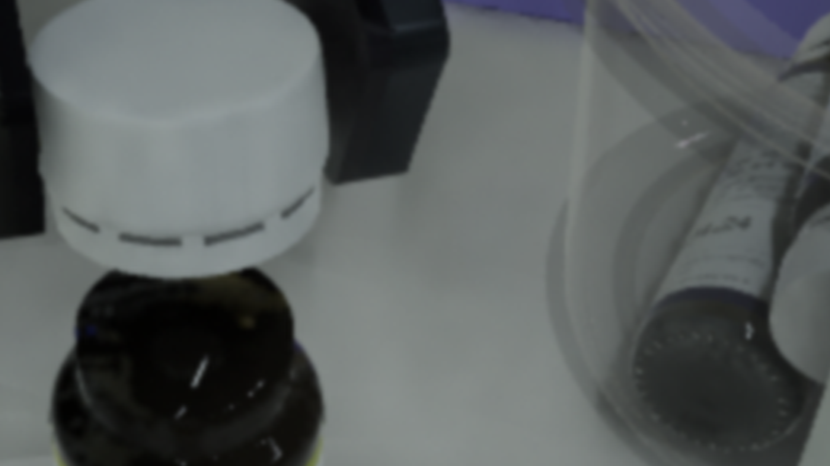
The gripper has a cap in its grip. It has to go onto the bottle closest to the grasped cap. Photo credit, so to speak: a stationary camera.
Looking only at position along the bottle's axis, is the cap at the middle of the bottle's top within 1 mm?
No
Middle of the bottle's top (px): (185, 325)
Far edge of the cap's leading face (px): (187, 133)
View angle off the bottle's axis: 43.1 degrees
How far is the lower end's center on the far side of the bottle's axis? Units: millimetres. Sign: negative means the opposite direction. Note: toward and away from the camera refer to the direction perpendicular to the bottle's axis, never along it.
0.3
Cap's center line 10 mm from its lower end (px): (178, 87)
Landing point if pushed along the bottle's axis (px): (191, 322)
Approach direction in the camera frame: [-0.07, 0.63, 0.78]
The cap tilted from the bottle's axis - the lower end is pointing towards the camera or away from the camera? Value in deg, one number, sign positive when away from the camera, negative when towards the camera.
-10.0
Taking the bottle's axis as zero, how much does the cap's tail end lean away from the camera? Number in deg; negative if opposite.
10.0
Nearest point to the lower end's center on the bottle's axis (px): (181, 205)
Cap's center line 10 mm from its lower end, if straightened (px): (185, 100)
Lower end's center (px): (188, 202)
